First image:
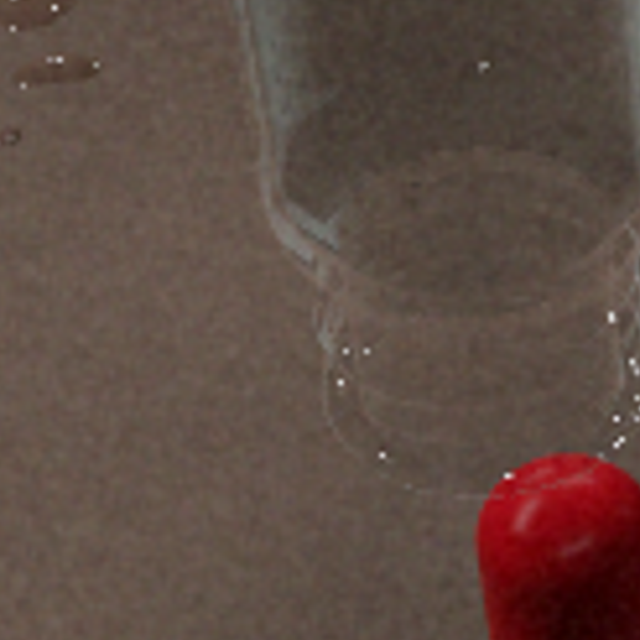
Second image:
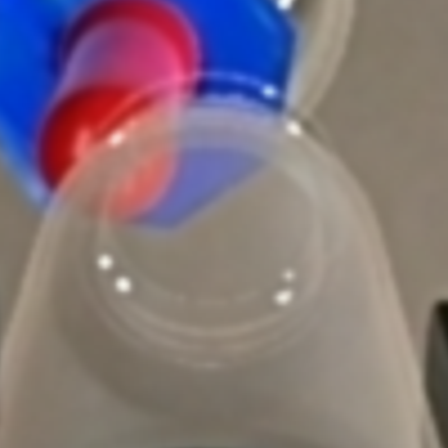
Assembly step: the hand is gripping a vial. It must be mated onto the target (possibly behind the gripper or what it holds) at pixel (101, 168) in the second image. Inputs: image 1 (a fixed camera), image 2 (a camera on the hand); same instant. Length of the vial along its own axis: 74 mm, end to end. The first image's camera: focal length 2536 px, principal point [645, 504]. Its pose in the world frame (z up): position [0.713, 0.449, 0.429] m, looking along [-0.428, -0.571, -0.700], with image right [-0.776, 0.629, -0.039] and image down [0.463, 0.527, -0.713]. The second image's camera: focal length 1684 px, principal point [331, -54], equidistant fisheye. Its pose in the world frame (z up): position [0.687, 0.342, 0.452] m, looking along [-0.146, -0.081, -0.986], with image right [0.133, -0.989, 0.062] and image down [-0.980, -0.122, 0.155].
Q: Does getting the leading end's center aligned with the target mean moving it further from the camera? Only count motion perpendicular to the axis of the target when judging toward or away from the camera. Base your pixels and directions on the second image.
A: no

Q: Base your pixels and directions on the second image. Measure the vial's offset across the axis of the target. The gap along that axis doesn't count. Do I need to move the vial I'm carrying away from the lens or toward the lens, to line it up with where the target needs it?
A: I need to move it toward the lens.
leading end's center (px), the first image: [491, 389]
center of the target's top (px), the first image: [563, 485]
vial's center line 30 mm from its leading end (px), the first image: [453, 23]
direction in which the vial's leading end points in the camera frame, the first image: [0.04, 0.72, 0.70]
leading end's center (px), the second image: [211, 200]
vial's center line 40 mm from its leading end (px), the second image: [208, 389]
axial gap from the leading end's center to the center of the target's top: 1.3 mm
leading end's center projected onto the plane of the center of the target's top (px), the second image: [211, 196]
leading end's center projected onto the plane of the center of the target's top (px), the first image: [492, 402]

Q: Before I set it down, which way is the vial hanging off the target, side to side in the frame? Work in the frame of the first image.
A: Left
